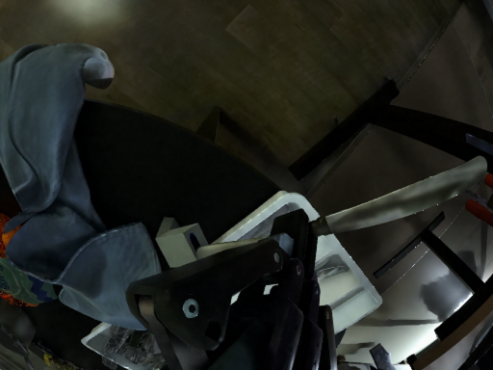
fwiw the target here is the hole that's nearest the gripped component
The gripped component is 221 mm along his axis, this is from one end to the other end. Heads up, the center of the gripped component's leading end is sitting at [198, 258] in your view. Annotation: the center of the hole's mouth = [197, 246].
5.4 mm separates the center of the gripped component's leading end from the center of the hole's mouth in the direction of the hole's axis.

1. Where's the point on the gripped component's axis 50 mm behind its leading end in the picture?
[241, 249]

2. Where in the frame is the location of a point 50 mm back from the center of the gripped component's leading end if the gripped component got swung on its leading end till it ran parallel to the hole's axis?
[241, 254]

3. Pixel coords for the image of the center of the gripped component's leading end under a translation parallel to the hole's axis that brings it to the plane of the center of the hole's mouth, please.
[194, 259]

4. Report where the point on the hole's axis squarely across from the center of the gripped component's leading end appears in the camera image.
[200, 245]

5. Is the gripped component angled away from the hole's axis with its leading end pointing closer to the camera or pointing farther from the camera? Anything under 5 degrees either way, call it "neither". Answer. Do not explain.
neither

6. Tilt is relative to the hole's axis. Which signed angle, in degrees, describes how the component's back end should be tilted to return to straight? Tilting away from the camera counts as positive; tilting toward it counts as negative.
-1.9°

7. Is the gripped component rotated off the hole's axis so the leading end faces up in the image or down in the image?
down

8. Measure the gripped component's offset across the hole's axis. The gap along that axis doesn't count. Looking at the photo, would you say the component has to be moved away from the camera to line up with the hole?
Yes

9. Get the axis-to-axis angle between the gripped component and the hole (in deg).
4.5 degrees
